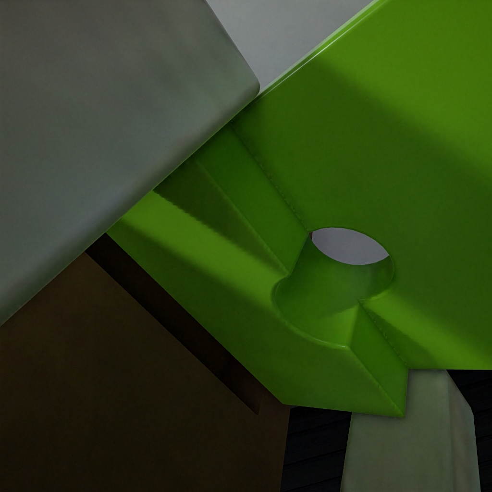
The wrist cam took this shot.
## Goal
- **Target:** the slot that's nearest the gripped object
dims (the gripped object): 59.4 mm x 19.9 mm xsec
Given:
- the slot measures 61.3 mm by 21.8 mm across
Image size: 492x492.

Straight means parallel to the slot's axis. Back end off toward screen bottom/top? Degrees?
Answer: Toward screen bottom, 5.0°
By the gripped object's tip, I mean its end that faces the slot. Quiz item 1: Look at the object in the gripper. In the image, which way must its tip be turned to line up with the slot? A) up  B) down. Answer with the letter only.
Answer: B
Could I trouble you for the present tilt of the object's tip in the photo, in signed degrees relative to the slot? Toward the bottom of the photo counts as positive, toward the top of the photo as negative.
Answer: -5.0°
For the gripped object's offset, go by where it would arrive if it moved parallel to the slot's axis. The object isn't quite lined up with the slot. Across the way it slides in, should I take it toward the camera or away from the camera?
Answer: toward
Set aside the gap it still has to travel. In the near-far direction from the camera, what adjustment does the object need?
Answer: Move it nearer the camera.
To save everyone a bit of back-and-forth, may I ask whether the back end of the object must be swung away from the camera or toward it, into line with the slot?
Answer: Away
